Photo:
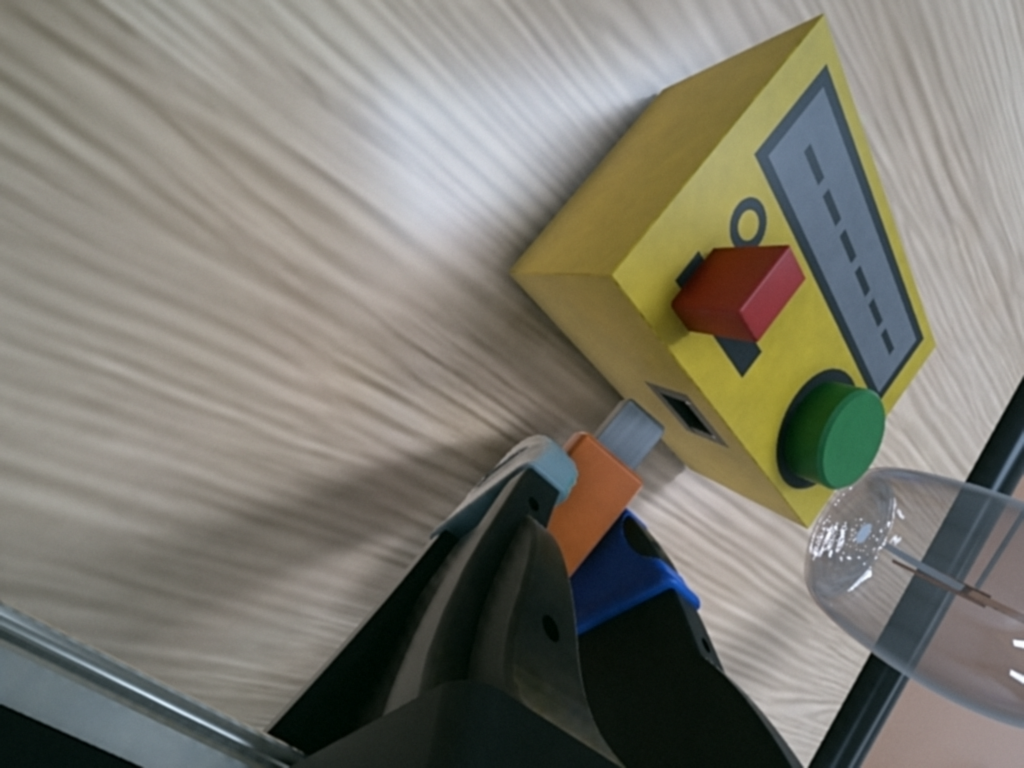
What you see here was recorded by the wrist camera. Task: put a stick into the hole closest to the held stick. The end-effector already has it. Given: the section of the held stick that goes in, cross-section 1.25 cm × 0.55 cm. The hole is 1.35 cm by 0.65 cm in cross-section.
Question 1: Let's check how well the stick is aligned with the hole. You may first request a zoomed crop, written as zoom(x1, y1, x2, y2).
zoom(540, 310, 800, 570)
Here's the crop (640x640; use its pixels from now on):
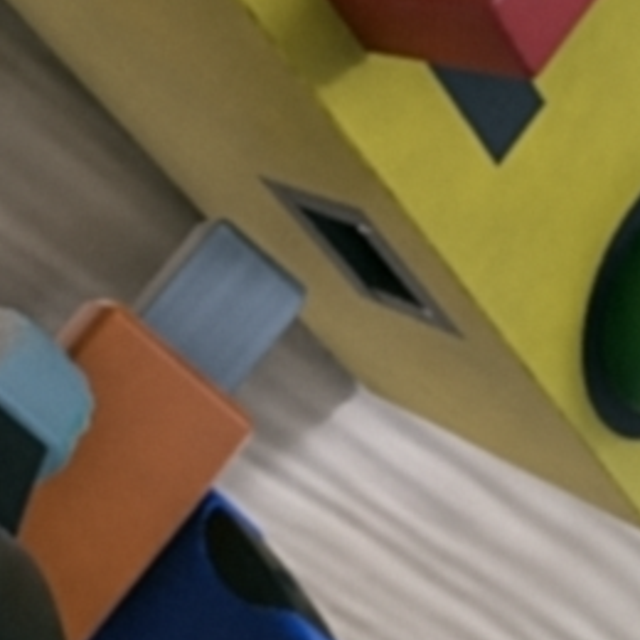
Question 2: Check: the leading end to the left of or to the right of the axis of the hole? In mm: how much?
8.4 mm left
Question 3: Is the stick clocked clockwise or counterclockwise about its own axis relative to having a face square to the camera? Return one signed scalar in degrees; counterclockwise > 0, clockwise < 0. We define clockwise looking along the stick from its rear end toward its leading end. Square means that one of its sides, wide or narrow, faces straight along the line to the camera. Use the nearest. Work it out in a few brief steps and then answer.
Across its leading end, its midline runs from (215, 213) to (305, 291)
Square to the camera, that would run from (211, 215) to (310, 290)
So it's rolled about 17° clockwise
So: -17
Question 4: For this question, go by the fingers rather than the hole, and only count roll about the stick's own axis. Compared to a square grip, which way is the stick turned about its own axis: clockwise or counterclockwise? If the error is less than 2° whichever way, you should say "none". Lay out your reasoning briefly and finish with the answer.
Across its leading end, its midline runs from (215, 213) to (305, 291)
Square in the fingers, that would run from (221, 214) to (297, 289)
So it's rolled about 14° counterclockwise
So: Counterclockwise
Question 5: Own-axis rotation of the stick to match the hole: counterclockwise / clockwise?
Clockwise
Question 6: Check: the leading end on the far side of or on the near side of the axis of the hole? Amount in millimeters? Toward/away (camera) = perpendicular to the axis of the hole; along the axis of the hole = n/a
4.7 mm to the near side
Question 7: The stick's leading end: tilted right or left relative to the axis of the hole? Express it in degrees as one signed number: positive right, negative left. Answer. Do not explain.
2
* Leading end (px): (260, 252)
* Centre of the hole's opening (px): (361, 257)
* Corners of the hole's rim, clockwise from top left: (301, 208), (355, 227), (420, 305), (365, 283)
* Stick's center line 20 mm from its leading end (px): (138, 400)
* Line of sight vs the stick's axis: 77°
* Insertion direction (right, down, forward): [0.63, -0.77, 0.10]
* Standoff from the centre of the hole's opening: 7.0 mm
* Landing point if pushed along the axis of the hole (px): (300, 200)
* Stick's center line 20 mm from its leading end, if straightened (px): (143, 404)
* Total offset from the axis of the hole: 9.6 mm
